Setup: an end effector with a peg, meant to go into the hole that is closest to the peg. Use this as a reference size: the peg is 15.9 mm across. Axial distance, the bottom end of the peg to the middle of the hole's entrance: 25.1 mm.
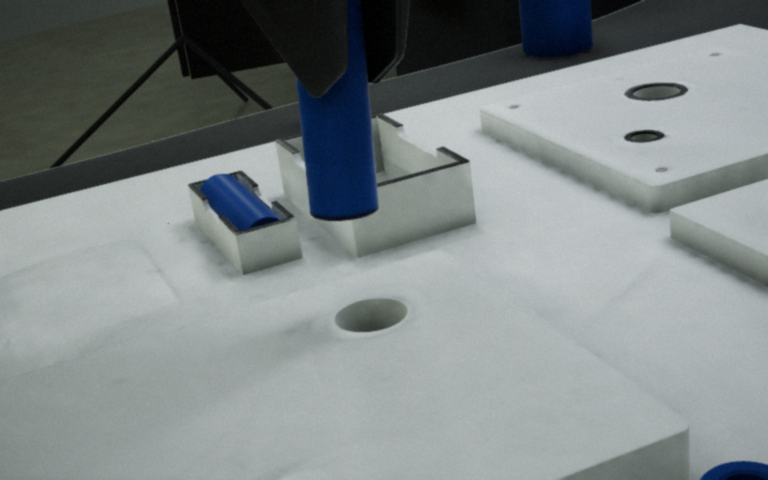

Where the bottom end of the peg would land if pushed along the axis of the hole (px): (359, 309)

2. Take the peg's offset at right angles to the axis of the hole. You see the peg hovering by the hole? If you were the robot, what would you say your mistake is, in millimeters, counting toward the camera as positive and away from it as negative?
-3 mm
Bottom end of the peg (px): (344, 212)

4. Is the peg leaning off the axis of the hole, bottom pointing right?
No

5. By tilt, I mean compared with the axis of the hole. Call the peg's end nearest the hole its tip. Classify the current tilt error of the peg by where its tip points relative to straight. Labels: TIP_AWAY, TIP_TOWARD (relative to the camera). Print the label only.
TIP_TOWARD

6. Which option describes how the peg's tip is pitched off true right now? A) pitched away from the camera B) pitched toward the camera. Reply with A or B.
B
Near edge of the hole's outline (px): (373, 330)
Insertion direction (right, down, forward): [0.13, 0.91, 0.38]
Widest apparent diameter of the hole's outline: 73 px
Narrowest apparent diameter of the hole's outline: 32 px
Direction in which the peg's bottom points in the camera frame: [0.08, 0.96, 0.28]
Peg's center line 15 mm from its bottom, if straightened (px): (335, 150)
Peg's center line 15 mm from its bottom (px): (338, 148)
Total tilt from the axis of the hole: 7.0°
